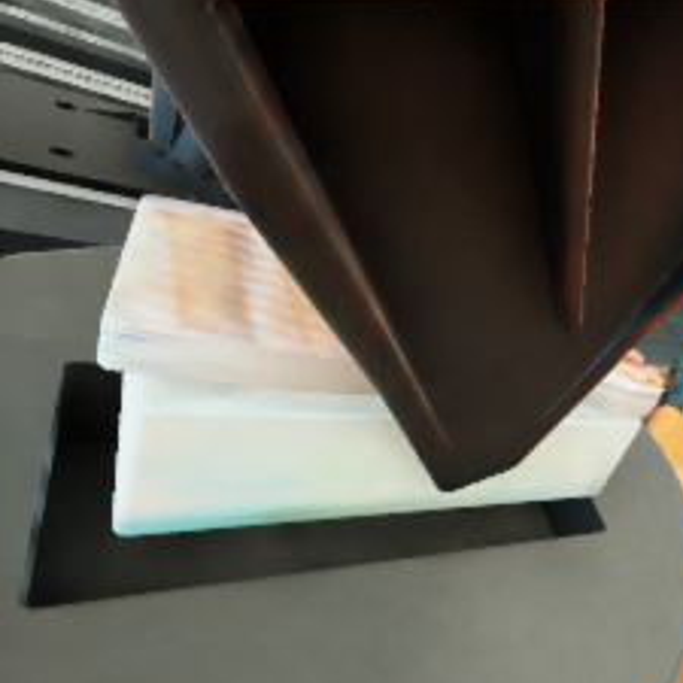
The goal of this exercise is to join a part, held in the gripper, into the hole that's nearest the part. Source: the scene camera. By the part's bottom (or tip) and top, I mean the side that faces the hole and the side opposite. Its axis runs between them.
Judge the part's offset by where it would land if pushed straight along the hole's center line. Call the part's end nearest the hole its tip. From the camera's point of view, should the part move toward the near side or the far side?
Toward the near side.
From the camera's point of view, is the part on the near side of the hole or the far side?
The far side.
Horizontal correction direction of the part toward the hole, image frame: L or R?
L
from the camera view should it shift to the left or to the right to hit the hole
to the left
